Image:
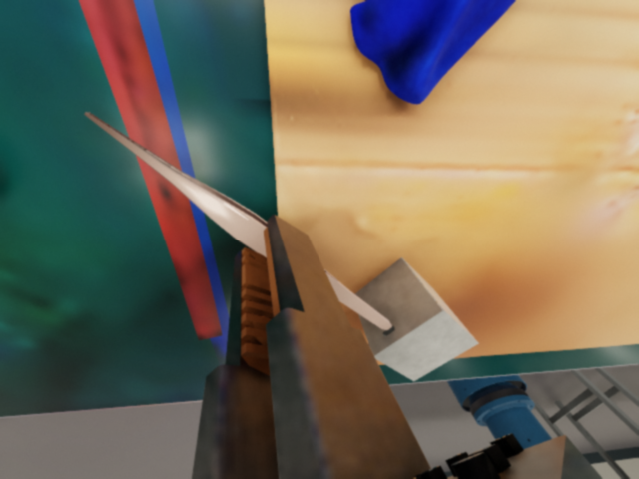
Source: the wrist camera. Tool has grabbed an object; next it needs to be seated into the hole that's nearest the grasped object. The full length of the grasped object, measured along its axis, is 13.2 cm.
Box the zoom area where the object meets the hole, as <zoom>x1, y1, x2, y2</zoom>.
<zoom>330, 280, 430, 380</zoom>
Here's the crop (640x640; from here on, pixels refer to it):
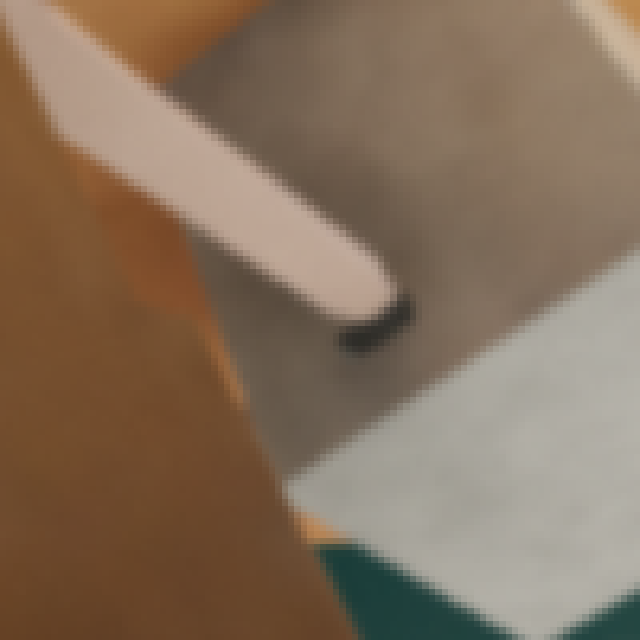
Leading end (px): [375, 301]
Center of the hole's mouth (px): [375, 327]
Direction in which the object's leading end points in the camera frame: [0.73, 0.58, 0.36]
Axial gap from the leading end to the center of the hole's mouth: 1 mm
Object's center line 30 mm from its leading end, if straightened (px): [120, 119]
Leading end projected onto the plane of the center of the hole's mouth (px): [385, 309]
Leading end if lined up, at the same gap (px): [364, 320]

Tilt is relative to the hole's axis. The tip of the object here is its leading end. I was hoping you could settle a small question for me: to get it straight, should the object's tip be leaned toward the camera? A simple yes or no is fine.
No

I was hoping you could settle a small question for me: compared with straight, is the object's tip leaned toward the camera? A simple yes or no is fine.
Yes

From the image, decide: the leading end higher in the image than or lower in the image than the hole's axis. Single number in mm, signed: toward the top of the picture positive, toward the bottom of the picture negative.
2

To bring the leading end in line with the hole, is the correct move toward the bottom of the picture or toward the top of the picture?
Down
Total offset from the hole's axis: 2 mm
